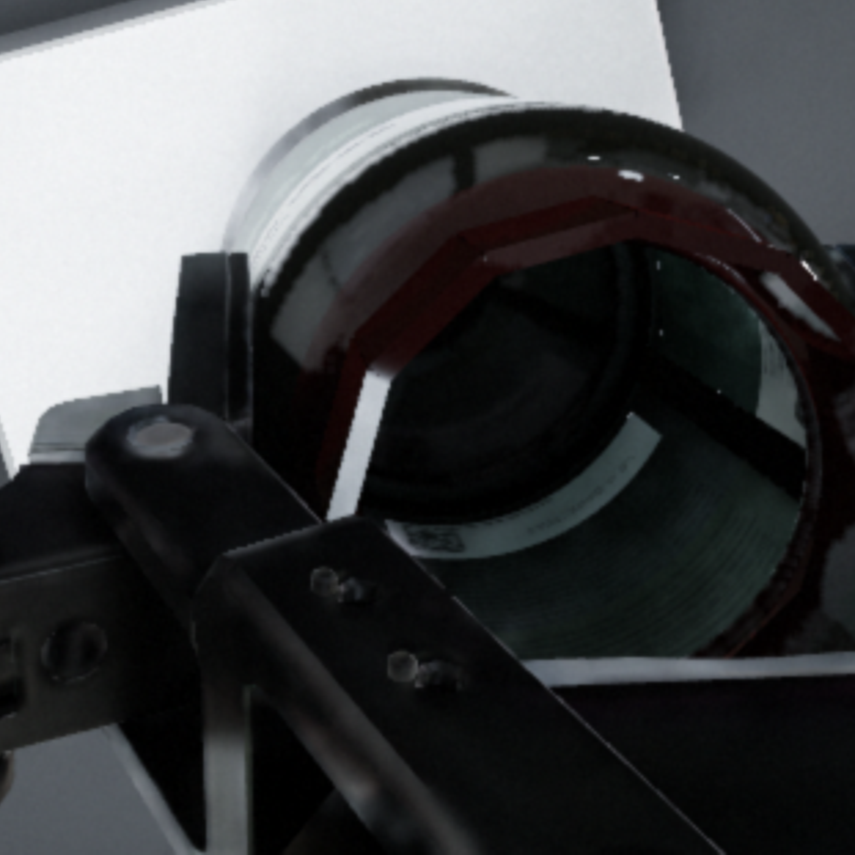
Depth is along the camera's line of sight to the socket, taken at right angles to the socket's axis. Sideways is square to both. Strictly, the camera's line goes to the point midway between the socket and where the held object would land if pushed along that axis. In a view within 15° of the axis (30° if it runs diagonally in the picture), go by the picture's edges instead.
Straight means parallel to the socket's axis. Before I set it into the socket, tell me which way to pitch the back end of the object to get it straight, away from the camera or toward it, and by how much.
Away from the camera by 8°

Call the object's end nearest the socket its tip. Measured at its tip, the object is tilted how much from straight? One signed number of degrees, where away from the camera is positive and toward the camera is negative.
+8°

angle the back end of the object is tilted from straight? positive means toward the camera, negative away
+8°

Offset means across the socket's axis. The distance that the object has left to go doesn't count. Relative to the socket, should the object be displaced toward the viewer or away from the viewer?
Toward the viewer

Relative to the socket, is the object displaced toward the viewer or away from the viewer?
Away from the viewer
